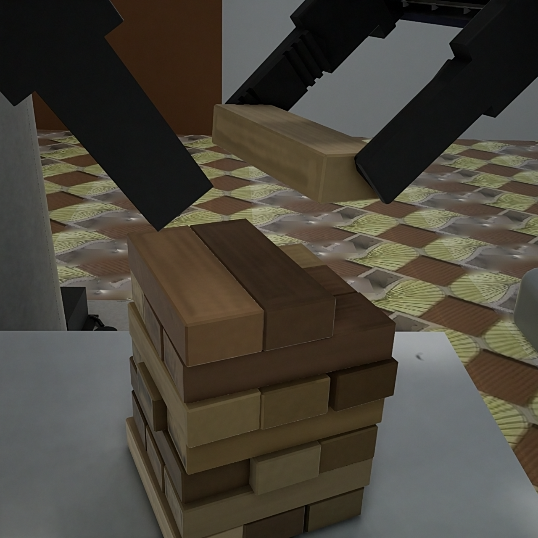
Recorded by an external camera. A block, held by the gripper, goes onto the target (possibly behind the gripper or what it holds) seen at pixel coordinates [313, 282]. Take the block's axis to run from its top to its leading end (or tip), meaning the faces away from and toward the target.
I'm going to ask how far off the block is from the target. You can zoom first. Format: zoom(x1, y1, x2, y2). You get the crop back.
zoom(190, 60, 450, 320)
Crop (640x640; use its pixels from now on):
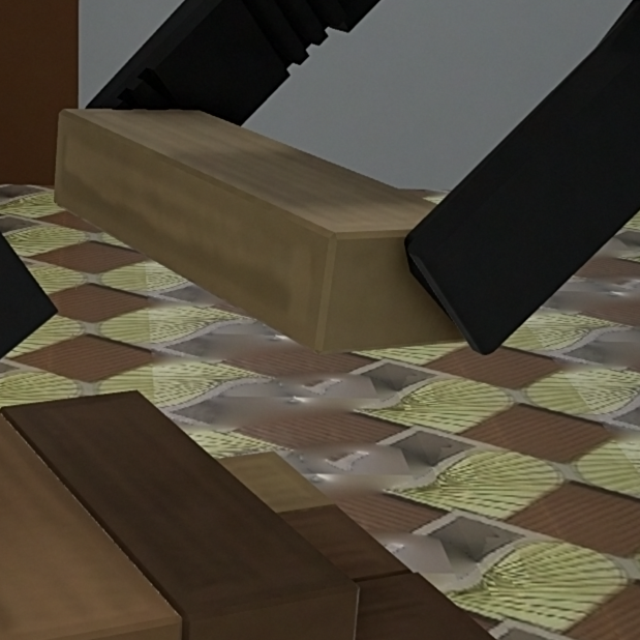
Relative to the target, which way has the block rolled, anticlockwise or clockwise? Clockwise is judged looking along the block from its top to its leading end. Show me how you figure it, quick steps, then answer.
Across its leading end, its midline runs from [166, 270] to [316, 262]
Matched to the target, that would run from [162, 267] to [320, 264]
So it's rolled about 6° anticlockwise
Answer: Anticlockwise
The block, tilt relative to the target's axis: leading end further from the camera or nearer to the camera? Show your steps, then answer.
If it were straight, the block would be seen about 74° from end-on
It's seen about 75° from end-on
Its top leans 75 - 74 = 1° further from the camera, so its leading end points nearer to the camera
Answer: Nearer
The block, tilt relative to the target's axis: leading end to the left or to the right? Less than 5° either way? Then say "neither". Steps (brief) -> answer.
Leading end at [243, 266]
10 mm back along its center line: [251, 186]
If it were straight, that would be at [247, 186]
The difference has a component of 4.9 px to the right
At about 8.18 px/mm, that's 4.9 / 8.18 = 0.6 mm
Its top leans asin(0.6 / 10) = 3° that way, so its leading end points to the left
Answer: neither
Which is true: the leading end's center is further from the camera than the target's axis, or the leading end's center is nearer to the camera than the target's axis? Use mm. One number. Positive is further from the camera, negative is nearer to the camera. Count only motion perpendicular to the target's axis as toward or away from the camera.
-2.7
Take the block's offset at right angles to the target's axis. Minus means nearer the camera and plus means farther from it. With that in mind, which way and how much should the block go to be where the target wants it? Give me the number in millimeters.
+2.7 mm
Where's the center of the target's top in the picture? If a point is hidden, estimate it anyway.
[303, 547]
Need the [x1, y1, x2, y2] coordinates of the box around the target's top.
[194, 503, 417, 597]
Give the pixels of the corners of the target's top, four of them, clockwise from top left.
[194, 526], [338, 503], [417, 569], [264, 597]
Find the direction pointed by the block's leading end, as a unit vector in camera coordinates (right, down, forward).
[-0.10, 0.91, 0.40]
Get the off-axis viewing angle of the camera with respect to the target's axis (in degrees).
64
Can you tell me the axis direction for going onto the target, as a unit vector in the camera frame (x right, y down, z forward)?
[-0.03, 0.90, 0.42]
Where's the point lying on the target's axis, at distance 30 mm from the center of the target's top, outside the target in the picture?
[318, 338]
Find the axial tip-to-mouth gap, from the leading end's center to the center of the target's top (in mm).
39.8
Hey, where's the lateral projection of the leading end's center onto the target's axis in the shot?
[323, 264]
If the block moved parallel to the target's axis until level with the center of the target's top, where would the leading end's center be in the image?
[229, 552]
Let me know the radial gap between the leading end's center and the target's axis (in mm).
10.4
